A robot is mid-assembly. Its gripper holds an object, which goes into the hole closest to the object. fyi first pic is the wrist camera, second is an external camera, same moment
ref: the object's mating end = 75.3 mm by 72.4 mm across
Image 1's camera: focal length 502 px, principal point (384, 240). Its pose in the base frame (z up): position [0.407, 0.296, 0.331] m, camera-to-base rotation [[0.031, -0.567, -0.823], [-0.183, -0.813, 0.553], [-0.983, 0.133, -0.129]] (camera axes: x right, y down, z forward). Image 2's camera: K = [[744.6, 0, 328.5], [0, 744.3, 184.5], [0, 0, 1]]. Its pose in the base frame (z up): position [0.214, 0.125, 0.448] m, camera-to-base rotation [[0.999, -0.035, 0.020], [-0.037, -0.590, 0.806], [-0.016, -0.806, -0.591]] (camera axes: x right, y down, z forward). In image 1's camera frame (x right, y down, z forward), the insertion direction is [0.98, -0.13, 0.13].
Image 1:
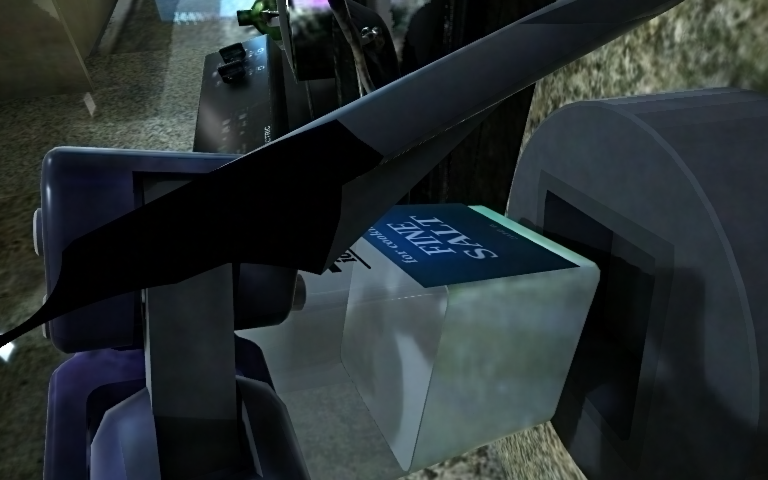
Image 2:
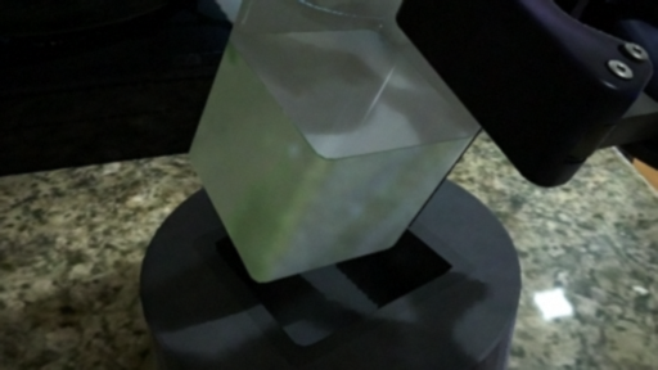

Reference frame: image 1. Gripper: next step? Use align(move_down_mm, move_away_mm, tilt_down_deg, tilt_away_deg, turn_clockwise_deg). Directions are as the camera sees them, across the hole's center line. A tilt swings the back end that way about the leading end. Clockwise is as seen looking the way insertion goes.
align(4.8, -19.7, -1, 24, -2)
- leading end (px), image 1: (515, 306)
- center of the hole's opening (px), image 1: (583, 306)
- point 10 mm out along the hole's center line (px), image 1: (560, 310)
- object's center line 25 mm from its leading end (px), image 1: (473, 314)
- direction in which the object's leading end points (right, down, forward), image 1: [0.85, -0.06, 0.52]
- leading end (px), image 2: (291, 201)
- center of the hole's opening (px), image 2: (329, 255)
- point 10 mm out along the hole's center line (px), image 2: (329, 238)
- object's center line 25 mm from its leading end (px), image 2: (310, 164)
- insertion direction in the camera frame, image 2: [0.02, 0.81, 0.59]
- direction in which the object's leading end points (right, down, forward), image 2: [-0.36, 0.64, 0.68]
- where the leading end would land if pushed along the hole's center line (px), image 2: (293, 239)
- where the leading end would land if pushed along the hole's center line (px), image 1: (559, 299)
